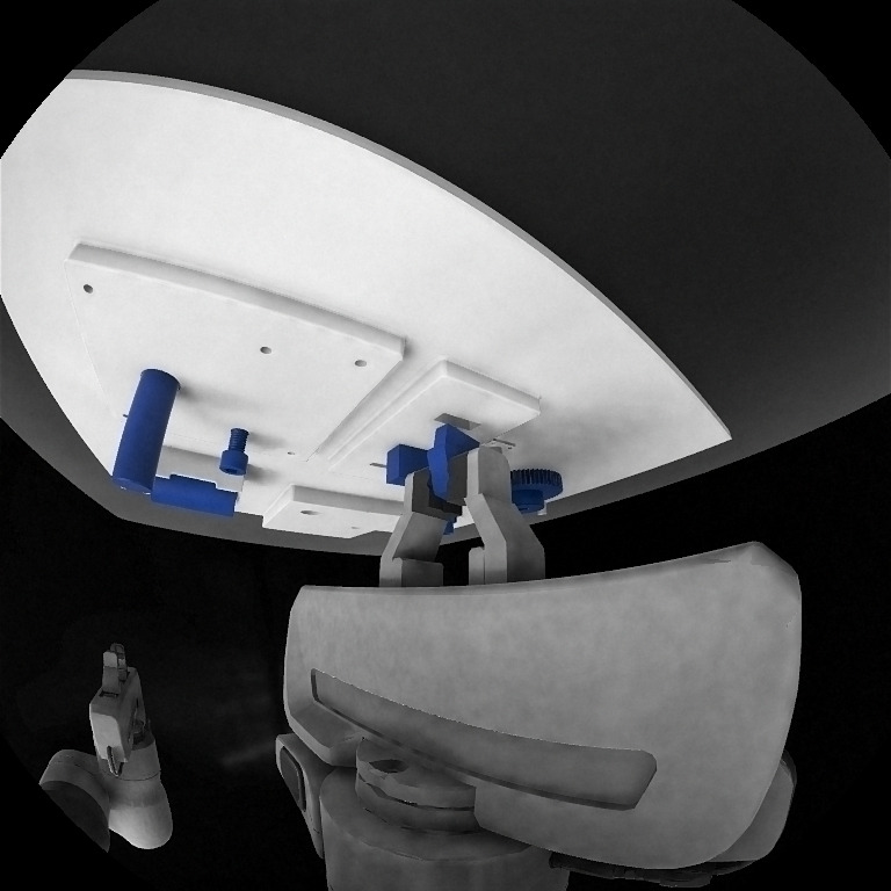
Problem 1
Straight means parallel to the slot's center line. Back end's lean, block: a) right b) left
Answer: b
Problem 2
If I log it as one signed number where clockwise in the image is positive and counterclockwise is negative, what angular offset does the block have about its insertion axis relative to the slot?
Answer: 7°
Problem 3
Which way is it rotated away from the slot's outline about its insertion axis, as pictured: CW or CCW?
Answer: CW
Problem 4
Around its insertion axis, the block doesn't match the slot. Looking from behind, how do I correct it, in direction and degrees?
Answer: Counter-clockwise by 7°
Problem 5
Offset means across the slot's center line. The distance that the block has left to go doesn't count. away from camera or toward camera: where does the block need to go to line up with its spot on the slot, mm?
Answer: away from camera, 3.6 mm
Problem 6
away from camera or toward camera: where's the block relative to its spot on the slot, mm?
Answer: toward camera, 3.6 mm
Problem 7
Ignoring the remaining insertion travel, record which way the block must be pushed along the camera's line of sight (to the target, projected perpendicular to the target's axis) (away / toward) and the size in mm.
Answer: Away, 3.6 mm
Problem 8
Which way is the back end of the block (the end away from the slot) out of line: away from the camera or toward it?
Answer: Toward it
